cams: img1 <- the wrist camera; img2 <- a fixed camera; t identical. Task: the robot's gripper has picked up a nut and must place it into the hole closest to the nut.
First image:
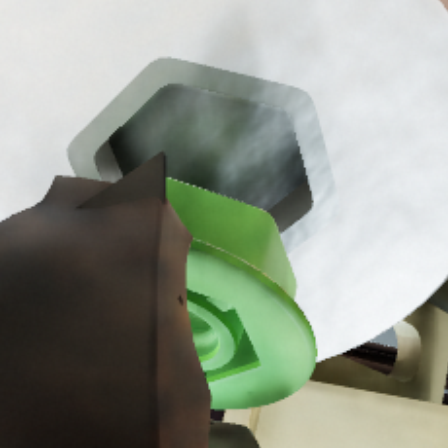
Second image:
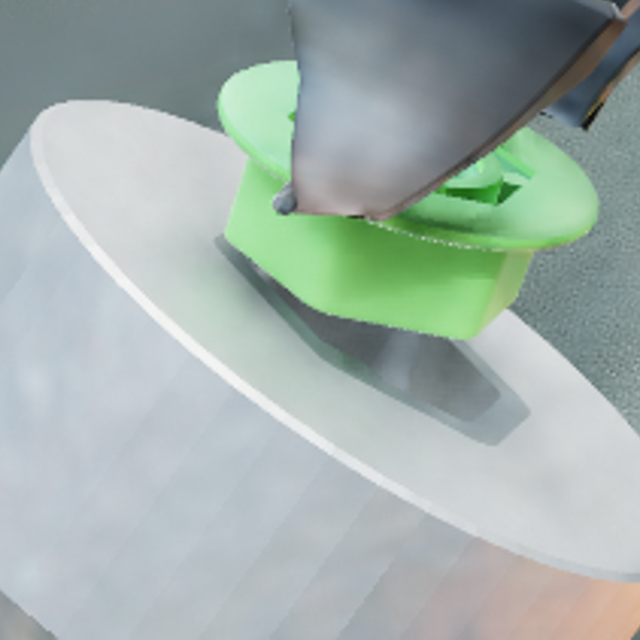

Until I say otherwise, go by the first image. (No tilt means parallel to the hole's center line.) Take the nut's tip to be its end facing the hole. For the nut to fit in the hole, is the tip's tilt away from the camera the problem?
No

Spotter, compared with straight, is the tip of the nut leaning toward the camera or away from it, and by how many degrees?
Toward the camera, 15°

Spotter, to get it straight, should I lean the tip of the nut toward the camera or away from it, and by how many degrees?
Away from the camera, 15°

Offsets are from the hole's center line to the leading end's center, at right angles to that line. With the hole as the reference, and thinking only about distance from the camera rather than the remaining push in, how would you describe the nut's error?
Further from the camera than the target

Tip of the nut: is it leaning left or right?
Right.

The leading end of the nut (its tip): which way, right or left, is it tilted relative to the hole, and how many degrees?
Right, 9°

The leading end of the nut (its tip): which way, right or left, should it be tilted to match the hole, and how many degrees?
Left, 9°
